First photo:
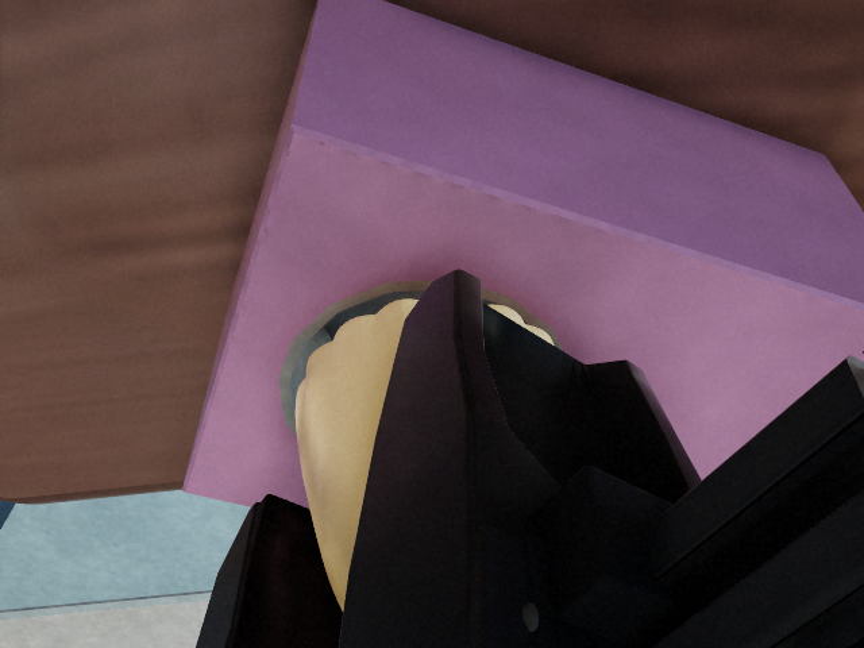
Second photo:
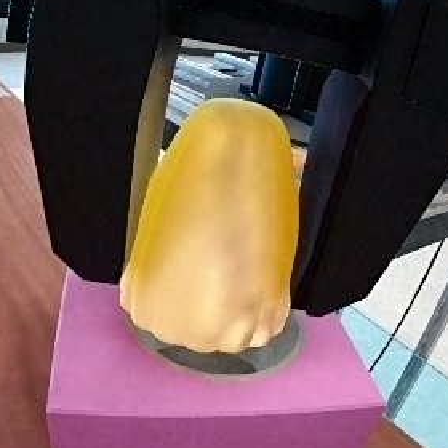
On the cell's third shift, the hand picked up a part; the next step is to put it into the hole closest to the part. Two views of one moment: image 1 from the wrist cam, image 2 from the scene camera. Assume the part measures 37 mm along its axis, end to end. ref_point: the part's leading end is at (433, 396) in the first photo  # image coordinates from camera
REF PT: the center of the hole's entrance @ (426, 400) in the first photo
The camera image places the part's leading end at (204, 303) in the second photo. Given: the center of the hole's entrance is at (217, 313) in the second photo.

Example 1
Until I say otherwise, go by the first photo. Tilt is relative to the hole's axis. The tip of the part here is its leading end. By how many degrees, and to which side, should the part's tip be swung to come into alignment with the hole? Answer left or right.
4 degrees, right

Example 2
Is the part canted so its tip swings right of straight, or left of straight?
Left

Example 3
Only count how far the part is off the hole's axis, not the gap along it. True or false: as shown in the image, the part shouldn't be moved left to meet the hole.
False

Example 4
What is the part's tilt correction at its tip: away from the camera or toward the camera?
The tip needs 3° away from the camera.

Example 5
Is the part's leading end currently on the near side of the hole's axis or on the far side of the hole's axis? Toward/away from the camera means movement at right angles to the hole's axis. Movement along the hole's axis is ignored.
Near side

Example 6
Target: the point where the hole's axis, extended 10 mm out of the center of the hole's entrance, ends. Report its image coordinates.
(427, 461)

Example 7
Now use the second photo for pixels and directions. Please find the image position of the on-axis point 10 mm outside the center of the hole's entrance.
(226, 269)

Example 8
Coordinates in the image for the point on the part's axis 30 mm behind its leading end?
(235, 144)

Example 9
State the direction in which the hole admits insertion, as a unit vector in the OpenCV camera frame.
[-0.19, 0.86, 0.47]

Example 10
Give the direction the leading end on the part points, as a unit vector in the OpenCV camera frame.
[-0.20, 0.90, 0.39]

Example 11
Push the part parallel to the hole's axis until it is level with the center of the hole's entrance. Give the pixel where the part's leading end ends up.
(202, 314)

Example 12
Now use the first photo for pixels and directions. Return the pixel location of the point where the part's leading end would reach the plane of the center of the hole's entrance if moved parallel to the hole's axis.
(432, 382)

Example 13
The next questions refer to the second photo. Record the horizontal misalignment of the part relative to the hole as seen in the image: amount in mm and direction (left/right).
3 mm left

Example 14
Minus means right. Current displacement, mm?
3 mm
